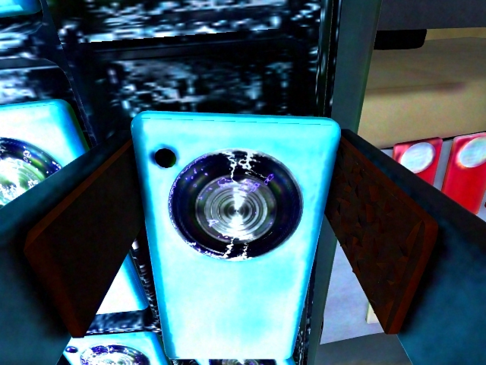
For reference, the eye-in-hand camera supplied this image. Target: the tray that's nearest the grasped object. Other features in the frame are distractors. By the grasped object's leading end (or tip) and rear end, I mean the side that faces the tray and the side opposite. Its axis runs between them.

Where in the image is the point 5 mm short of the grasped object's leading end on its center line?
(232, 268)

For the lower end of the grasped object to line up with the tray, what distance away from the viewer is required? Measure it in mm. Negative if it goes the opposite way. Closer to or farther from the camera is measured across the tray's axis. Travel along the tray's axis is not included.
-5.5

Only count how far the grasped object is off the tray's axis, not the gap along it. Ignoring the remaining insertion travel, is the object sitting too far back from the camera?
Yes.

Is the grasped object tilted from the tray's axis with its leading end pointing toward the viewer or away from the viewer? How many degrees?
2° away

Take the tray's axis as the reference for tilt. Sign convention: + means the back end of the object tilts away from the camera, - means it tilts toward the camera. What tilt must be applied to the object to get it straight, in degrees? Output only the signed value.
+2

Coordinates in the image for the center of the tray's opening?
(216, 222)

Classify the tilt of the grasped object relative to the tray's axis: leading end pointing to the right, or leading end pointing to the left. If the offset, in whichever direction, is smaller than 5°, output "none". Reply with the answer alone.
none

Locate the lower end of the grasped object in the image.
(232, 258)

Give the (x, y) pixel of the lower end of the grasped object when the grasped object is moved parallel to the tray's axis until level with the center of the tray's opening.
(232, 233)

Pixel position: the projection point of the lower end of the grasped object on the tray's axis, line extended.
(214, 246)

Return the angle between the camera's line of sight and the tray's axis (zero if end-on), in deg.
38

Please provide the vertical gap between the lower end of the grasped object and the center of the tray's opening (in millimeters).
13.8

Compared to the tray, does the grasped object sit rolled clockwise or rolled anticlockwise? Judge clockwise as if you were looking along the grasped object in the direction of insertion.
clockwise

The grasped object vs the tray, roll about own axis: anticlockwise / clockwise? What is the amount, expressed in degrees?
6° clockwise

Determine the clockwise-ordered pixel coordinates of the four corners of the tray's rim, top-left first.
(69, 52), (313, 34), (297, 315), (163, 325)

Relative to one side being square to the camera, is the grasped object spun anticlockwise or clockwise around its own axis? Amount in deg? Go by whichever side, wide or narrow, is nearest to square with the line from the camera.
1° clockwise
